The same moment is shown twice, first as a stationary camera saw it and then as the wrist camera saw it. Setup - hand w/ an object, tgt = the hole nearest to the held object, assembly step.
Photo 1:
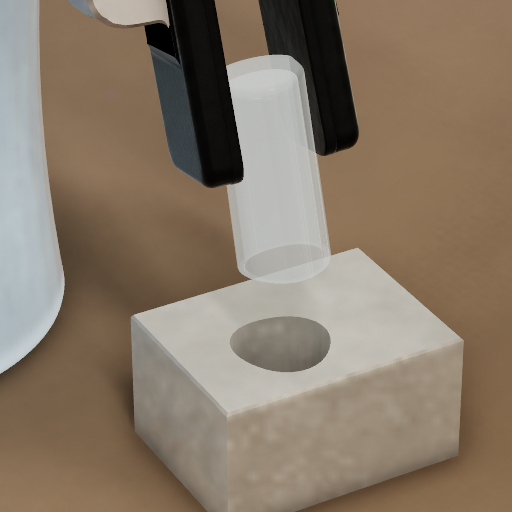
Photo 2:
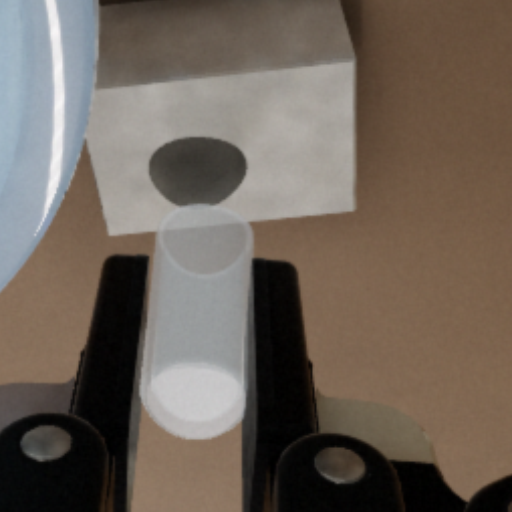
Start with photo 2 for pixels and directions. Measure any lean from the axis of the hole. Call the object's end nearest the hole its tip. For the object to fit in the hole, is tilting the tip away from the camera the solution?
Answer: No
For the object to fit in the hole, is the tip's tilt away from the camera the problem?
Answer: Yes
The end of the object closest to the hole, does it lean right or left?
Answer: It leans right.
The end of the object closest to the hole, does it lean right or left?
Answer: It leans right.
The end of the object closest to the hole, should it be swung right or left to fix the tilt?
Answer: It should be swung left.
